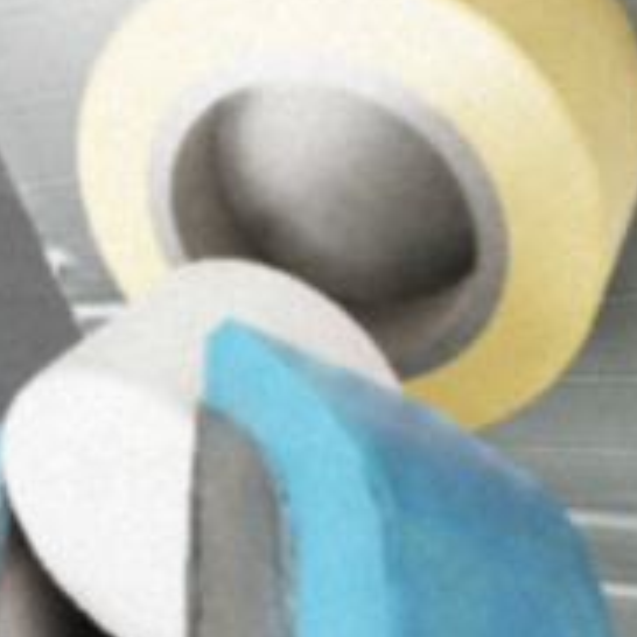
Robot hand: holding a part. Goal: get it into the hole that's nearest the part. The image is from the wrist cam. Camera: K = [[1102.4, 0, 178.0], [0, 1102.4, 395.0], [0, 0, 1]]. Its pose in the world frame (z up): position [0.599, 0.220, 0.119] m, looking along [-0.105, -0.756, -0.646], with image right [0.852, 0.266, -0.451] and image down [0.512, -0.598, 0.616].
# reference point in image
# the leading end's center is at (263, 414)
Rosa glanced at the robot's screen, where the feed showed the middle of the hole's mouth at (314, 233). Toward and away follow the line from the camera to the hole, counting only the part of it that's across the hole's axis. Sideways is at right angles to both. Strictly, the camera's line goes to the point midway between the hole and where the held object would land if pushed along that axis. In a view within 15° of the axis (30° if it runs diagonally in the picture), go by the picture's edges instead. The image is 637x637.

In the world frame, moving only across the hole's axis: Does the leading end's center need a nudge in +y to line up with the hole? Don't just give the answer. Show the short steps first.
Move right ≈ -7.3 mm, along [1.00, -0.08, 0.00]
Move away from the camera ≈ -6.0 mm, along [-0.08, -1.00, 0.00]
y: -7.3 × -0.08 + -6.0 × -1.0 = 6.6 mm
Answer: yes
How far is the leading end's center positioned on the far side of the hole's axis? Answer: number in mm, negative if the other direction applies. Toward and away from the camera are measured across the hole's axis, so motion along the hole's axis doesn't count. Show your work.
Leading end at (263, 414), hole at (314, 233)
Gap along the axis ≈ 26.1 mm
Pushed straight in, it lands at (341, 293)
Its miss has a component of 35.4 px away from the camera
Scale that way ≈ 5.86 px/mm
Offset = 35.4 / 5.86 = 6.0 mm
Answer: 6.0
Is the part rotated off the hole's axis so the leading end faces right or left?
right
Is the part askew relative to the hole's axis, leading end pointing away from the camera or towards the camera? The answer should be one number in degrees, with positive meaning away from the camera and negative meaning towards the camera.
2
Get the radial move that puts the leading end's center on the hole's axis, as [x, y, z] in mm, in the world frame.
[-6.8, 6.6, 0.0]
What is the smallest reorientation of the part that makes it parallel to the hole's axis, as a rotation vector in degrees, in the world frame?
[3, 10, 0]
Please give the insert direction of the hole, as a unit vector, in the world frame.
[0.00, 0.00, -1.00]
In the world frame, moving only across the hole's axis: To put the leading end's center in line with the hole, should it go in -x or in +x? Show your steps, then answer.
Move right ≈ -7.3 mm, along [1.00, -0.08, 0.00]
Move away from the camera ≈ -6.0 mm, along [-0.08, -1.00, 0.00]
x: -7.3 × 1.0 + -6.0 × -0.08 = -6.8 mm
Answer: -x
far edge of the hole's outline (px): (252, 331)
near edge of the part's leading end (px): (342, 306)
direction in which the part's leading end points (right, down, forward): [0.58, -0.48, 0.66]
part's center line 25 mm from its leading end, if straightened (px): (168, 564)
